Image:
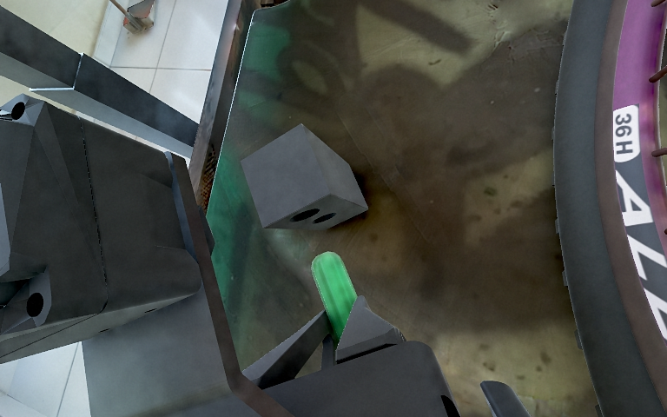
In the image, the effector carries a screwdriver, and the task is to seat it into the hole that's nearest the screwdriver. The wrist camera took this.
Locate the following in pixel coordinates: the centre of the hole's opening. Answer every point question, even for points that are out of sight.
(304, 215)

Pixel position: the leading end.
(322, 253)

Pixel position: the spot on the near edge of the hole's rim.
(303, 211)

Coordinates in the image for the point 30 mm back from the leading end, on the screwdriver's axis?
(341, 302)

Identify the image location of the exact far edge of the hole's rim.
(306, 218)

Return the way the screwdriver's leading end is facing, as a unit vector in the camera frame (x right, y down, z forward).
[-0.38, -0.89, 0.25]

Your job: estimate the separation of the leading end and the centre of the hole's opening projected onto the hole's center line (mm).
27.2 mm

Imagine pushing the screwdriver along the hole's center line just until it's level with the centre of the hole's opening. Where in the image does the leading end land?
(306, 212)

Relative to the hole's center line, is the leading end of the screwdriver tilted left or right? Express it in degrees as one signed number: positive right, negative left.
-0.5

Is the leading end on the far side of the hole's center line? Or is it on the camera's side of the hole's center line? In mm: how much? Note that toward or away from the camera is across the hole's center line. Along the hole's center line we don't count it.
Can't tell exactly from this view: probably between 10.0 mm to the camera's side and 2.0 mm to the far side. I'd look again from closer, or from another side.
